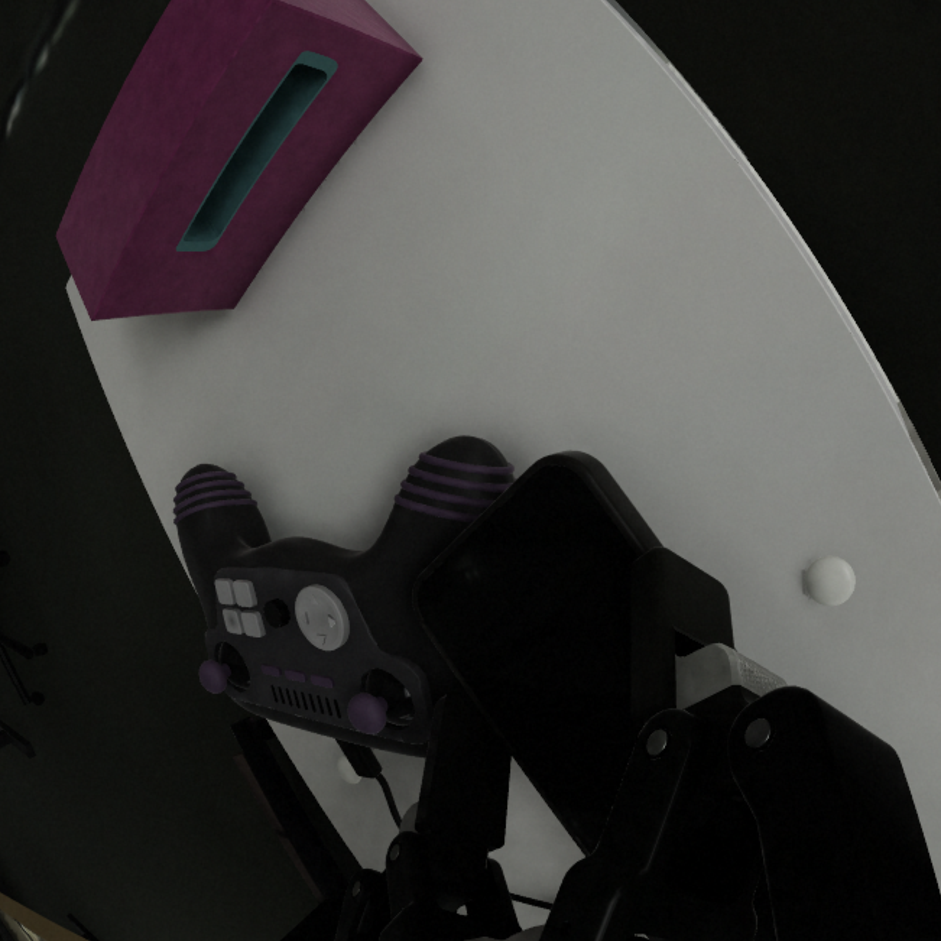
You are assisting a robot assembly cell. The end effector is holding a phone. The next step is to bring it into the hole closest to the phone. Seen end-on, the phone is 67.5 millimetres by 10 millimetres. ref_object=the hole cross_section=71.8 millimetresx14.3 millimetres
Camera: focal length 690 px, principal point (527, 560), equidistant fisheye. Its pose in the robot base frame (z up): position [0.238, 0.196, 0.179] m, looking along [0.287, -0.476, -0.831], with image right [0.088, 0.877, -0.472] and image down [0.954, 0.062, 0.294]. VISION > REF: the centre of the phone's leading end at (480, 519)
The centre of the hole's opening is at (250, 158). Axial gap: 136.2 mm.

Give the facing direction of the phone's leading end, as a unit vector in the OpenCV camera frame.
[-0.57, -0.81, 0.11]
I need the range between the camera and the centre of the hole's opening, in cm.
23.1 cm
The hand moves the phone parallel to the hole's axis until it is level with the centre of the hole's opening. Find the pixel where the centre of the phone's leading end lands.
(234, 150)
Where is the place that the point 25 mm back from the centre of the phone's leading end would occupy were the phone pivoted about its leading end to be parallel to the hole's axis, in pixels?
(539, 606)
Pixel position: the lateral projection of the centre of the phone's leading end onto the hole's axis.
(491, 516)
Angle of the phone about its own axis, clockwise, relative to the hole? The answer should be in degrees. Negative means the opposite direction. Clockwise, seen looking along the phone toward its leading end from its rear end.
-4
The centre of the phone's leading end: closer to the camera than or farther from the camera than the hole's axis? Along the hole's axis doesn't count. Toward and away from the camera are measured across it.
Closer
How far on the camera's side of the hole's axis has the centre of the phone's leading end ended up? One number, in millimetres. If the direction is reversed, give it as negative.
8.0
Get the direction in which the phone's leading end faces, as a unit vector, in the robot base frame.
[-0.79, -0.61, -0.06]
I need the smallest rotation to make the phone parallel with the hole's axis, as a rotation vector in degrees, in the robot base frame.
[-2, 3, -4]
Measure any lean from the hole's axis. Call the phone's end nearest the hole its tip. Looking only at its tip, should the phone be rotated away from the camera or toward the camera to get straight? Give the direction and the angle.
Toward the camera, 5°
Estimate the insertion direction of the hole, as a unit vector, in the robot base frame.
[-0.83, -0.56, 0.00]
